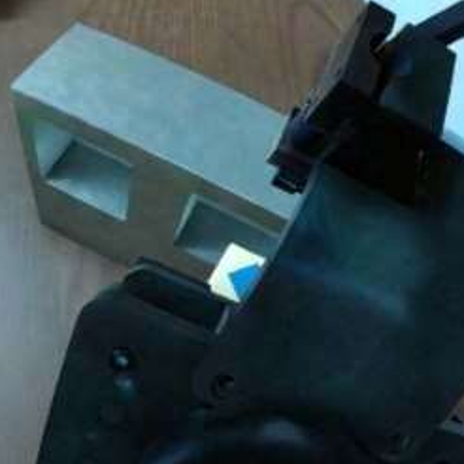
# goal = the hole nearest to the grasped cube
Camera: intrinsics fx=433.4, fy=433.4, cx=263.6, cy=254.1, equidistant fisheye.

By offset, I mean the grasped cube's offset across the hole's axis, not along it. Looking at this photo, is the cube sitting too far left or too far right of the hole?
It's sitting too far right.
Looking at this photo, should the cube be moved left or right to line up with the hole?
It should be moved left.
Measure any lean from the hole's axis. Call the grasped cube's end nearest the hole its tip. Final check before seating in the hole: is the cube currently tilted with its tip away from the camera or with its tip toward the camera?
It is tilted with its tip 1.7° toward the camera.
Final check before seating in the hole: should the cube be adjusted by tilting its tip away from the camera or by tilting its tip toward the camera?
It should be adjusted by tilting its tip 1.7° away from the camera.
